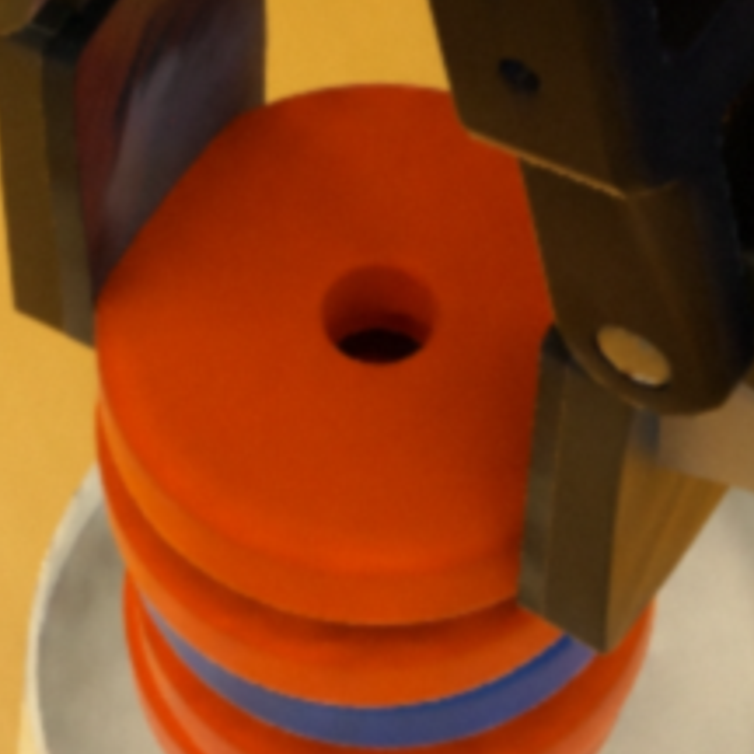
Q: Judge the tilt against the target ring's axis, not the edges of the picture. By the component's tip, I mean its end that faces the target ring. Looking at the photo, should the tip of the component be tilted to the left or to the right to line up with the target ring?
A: To the right.
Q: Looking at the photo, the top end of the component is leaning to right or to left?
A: right
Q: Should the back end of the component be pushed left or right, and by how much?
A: Left, 2°
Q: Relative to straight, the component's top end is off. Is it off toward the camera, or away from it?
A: away
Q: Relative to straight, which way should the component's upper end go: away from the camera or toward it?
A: Its upper end should go toward the camera.
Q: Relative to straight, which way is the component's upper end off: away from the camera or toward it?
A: Its upper end is off away from the camera.
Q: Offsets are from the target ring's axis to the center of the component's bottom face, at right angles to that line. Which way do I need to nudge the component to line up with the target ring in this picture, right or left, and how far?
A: Left, 0.7 mm
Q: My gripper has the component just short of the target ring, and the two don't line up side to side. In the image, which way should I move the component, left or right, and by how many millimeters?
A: Left, 0.7 mm
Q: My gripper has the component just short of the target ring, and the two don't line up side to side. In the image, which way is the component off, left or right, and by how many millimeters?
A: Right, 0.7 mm
